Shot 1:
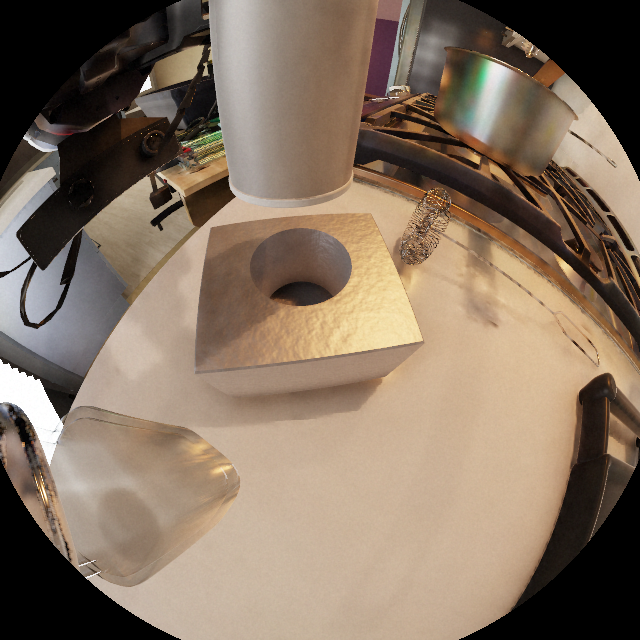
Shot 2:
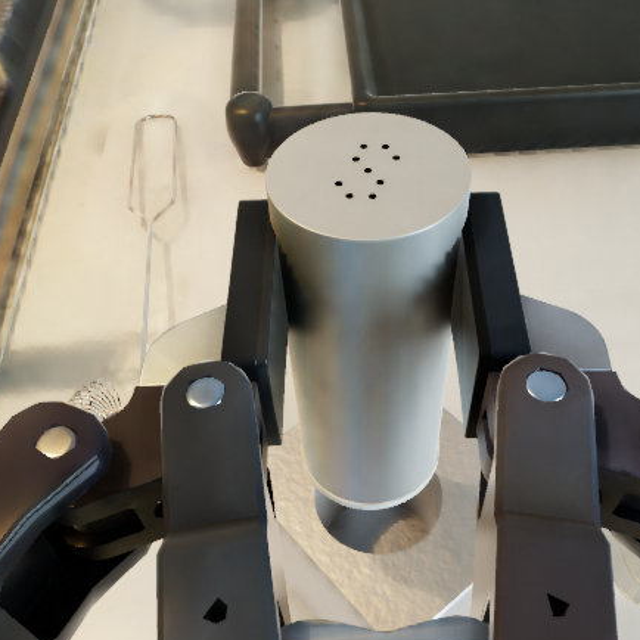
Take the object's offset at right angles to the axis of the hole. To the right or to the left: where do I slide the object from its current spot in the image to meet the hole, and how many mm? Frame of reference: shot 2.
To the right, 2.4 mm

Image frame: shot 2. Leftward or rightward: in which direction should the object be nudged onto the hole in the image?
Rightward

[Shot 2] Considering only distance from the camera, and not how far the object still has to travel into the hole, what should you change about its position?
Move it farther from the camera

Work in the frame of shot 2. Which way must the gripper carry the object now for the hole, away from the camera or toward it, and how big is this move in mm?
Away from the camera, 5.0 mm.
